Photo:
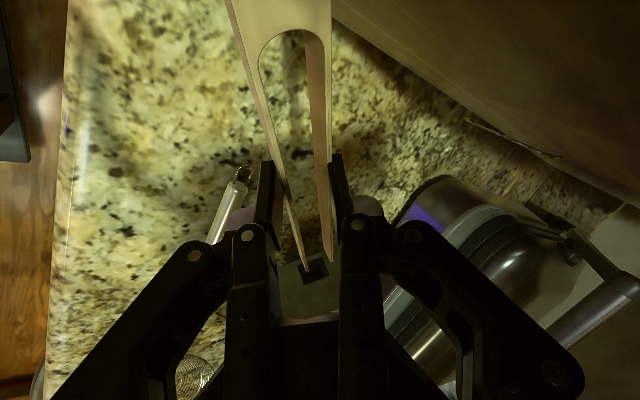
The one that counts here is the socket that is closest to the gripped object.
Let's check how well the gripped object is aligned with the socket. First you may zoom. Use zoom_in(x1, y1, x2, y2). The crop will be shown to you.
zoom_in(280, 190, 380, 290)
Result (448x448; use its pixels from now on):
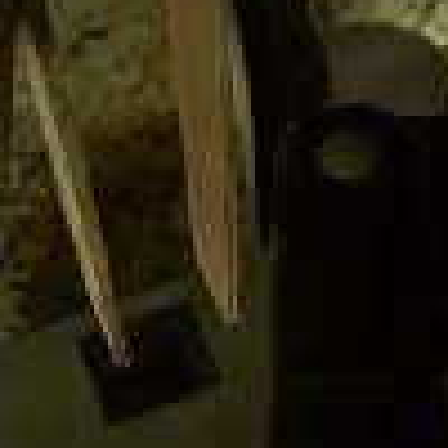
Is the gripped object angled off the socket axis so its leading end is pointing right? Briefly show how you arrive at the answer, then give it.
Leading end at (163, 310)
50 mm back along its center line: (147, 205)
If it were straight, that would be at (174, 210)
The difference has a component of 27.3 px left
At about 6.26 px/mm, that's 27.3 / 6.26 = 4.4 mm
Its back end leans asin(4.4 / 50) = 5° that way, so its leading end points right
Final answer: yes
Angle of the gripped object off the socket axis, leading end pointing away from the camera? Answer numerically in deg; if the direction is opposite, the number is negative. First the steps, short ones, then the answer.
Leading end at (163, 310)
50 mm back along its center line: (147, 205)
If it were straight, that would be at (174, 210)
The difference has a component of 3.3 px away from the camera
At about 5.81 px/mm, that's 3.3 / 5.81 = 0.6 mm
Its back end leans asin(0.6 / 50) = 1° that way, so its leading end points toward the camera
Final answer: -1
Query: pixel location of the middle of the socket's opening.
(149, 360)
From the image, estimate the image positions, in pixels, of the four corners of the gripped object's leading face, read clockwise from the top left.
(90, 298), (206, 251), (238, 323), (119, 373)
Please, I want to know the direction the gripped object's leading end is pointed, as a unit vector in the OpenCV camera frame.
[0.04, 0.52, 0.85]
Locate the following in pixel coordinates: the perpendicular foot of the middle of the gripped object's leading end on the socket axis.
(153, 307)
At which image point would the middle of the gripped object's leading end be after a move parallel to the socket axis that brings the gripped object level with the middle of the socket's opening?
(158, 363)
